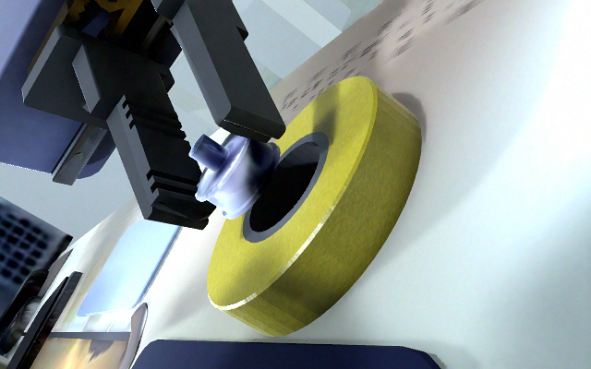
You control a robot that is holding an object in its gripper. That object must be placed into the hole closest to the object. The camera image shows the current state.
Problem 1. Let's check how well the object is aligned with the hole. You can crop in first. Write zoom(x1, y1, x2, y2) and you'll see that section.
zoom(180, 70, 390, 280)
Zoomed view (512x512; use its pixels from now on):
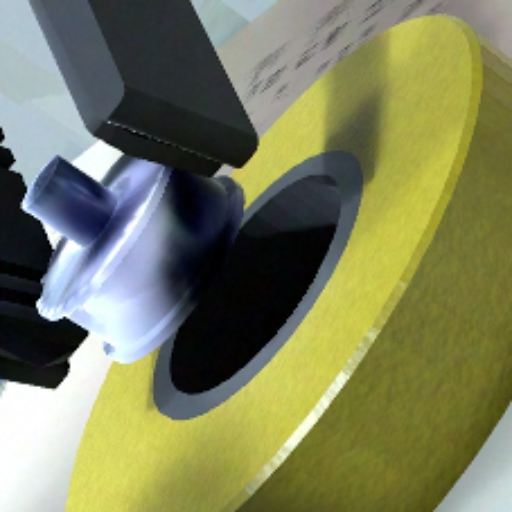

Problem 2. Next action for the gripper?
Move the object 3 mm toward the top of the picture. Then push it straight in.

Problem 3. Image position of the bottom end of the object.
x=175, y=270

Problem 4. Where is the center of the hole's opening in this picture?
x=251, y=282

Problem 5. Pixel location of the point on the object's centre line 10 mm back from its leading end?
x=89, y=215

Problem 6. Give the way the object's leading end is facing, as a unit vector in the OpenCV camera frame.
[0.78, 0.52, 0.34]

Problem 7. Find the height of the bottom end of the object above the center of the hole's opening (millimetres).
7

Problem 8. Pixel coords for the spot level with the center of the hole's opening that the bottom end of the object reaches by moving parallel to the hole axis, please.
x=233, y=309

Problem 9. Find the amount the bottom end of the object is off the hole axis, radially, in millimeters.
3
